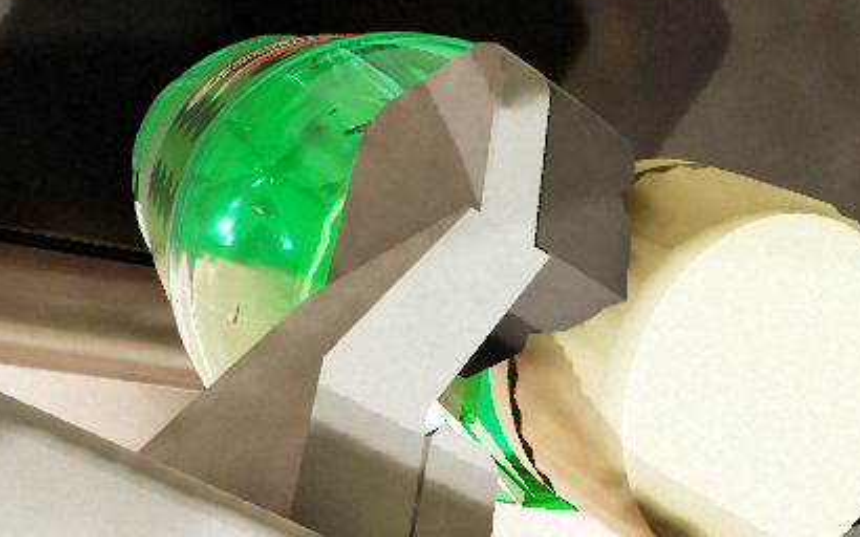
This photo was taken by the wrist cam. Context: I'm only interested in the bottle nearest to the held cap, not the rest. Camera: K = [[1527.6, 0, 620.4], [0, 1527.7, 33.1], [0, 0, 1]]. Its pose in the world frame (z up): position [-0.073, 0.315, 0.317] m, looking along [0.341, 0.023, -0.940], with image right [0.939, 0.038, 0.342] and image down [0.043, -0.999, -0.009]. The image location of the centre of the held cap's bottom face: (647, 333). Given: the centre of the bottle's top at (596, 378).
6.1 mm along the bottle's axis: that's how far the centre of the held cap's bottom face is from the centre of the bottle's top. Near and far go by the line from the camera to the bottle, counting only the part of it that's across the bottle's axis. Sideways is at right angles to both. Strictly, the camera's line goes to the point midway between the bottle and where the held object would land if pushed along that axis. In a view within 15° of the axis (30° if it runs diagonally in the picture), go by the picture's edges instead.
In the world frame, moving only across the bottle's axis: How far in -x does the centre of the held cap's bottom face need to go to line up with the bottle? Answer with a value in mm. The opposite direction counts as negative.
2
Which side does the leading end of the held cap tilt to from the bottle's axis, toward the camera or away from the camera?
Toward
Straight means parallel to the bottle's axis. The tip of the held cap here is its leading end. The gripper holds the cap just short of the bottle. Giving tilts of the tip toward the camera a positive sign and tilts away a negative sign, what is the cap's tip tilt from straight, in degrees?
+13°
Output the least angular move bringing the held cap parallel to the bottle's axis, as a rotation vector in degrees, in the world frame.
[-5, -12, 0]
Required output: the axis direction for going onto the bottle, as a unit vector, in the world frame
[0.00, 0.00, -1.00]
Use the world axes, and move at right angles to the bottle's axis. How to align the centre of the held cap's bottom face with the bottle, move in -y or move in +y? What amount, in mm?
5 mm -y
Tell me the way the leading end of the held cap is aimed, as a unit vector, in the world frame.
[-0.21, 0.08, -0.97]
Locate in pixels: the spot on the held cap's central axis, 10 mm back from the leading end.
(714, 364)
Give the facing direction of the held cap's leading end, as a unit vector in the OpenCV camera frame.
[-0.53, -0.08, 0.85]
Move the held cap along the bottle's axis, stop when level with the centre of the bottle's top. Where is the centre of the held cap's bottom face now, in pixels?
(623, 321)
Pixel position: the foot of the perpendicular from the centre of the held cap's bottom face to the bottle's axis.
(619, 392)
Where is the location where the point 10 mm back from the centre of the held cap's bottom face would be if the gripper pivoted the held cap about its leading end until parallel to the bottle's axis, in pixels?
(692, 355)
